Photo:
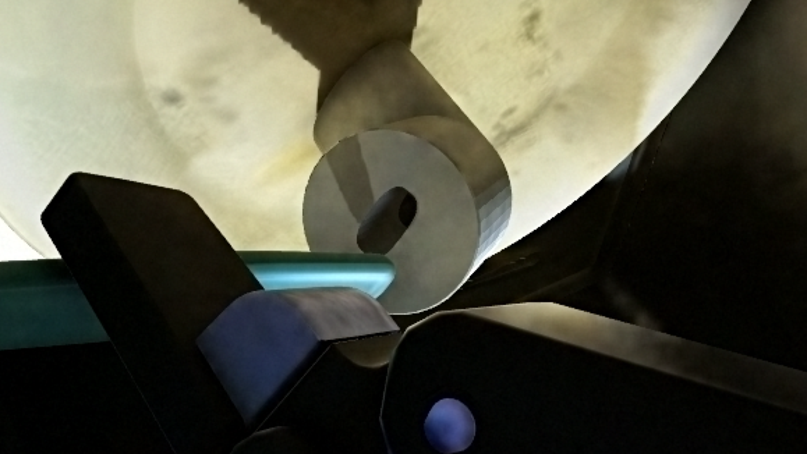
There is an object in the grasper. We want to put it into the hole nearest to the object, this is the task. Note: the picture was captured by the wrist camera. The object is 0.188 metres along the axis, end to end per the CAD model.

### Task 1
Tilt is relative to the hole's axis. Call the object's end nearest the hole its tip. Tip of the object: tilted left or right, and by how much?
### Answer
Right by 4°
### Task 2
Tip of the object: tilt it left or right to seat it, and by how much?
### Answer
Left by 4°
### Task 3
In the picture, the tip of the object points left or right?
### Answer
right
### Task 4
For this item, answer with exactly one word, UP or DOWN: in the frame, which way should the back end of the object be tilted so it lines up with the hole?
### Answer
DOWN
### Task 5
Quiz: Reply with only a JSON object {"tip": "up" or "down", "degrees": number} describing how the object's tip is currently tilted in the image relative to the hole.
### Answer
{"tip": "down", "degrees": 15}
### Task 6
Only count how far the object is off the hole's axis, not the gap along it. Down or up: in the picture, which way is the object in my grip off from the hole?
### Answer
down
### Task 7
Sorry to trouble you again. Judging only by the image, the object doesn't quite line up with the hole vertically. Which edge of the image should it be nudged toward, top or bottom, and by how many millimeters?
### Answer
Top, 13.7 mm
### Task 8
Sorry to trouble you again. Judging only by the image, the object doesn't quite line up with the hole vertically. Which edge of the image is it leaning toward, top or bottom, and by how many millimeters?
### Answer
Bottom, 13.7 mm
